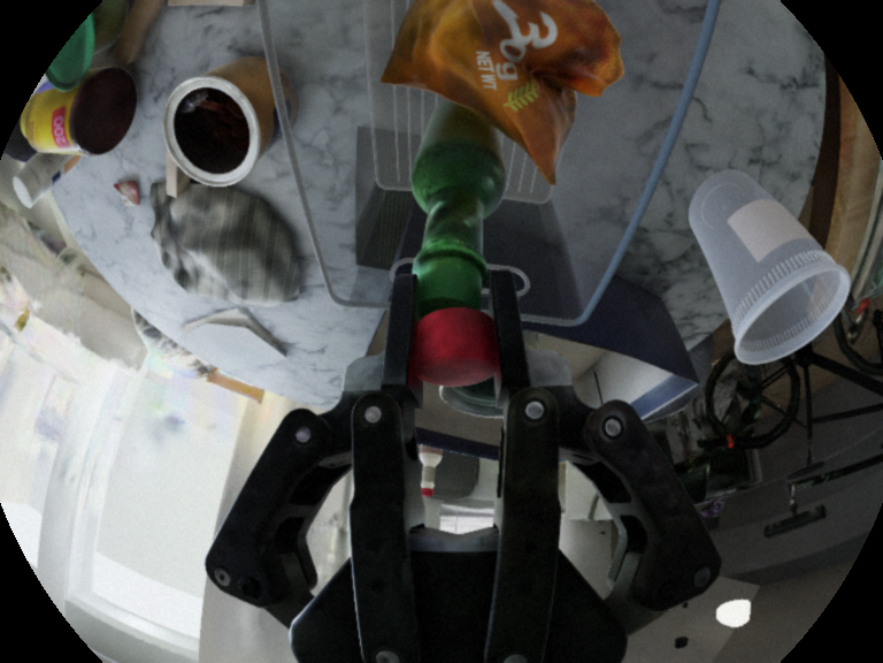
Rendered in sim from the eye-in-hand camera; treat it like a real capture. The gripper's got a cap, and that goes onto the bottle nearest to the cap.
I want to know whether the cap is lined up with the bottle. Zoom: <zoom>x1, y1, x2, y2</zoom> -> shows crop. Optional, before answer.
<zoom>390, 250, 550, 410</zoom>
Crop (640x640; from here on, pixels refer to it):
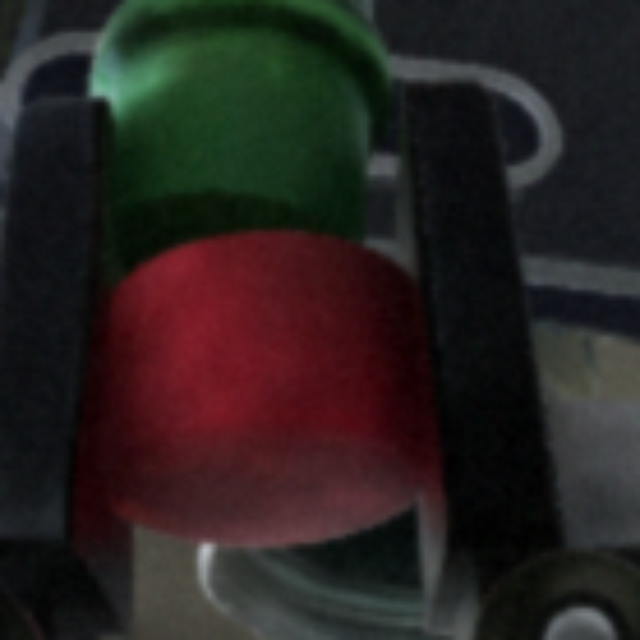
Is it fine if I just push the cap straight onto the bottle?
No. Tilt the cap's tail end 6° left and 5° closer to the camera, pivoting on its leading end. Move the cap 3.2 mm left. Then push it straight on.
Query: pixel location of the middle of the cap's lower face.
(263, 319)
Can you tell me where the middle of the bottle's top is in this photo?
(224, 281)
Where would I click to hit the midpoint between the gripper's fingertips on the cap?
(258, 155)
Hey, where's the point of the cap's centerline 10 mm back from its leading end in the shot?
(267, 441)
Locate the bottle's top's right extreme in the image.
(362, 293)
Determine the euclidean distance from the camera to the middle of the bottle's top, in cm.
10.0 cm
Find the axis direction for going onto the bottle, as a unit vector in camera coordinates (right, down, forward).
[0.08, -0.82, 0.57]
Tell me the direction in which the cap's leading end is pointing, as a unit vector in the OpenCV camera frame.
[-0.01, -0.86, 0.50]
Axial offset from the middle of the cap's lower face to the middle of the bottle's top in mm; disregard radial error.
3.4 mm
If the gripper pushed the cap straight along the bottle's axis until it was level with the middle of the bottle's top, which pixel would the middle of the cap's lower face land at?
(265, 283)
